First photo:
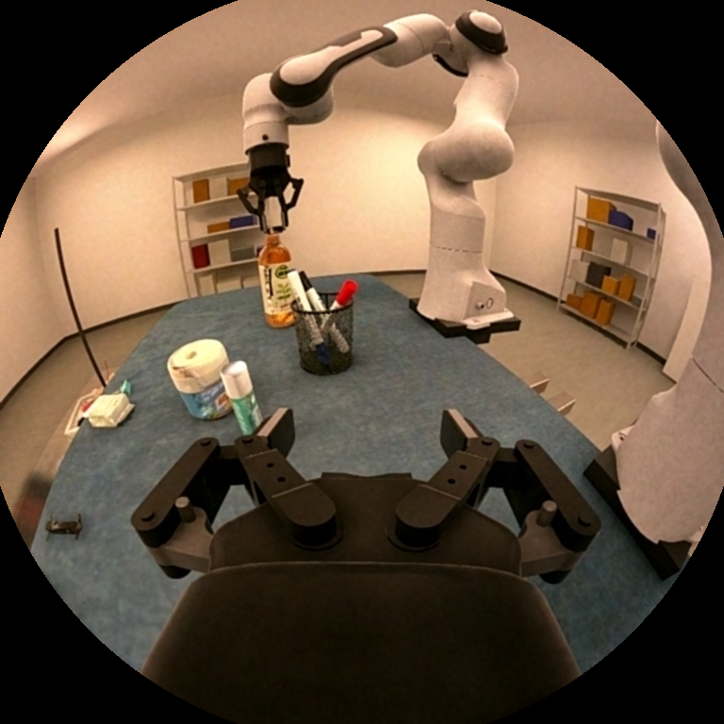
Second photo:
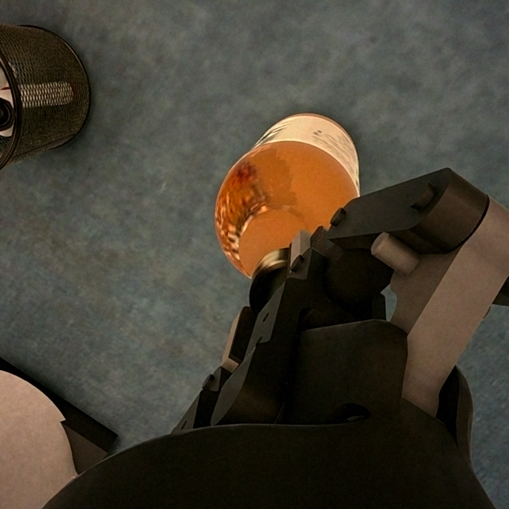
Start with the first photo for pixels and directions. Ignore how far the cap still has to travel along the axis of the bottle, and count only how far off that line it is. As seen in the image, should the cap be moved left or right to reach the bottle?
Left
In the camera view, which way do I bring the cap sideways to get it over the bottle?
To the left
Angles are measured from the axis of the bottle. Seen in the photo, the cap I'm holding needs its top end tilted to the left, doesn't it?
No
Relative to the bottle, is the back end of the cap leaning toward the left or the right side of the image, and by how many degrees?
Toward the left side, 4 degrees
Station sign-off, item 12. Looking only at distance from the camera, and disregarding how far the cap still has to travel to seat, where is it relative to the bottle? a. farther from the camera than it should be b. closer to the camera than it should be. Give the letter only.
a
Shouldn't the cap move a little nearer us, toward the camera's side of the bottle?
Yes
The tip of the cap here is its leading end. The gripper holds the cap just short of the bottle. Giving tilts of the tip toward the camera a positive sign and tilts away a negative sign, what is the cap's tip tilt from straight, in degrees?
+6°
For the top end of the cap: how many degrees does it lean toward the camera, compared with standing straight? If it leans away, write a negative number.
-6°
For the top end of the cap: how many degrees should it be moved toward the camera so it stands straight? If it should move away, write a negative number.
+6°
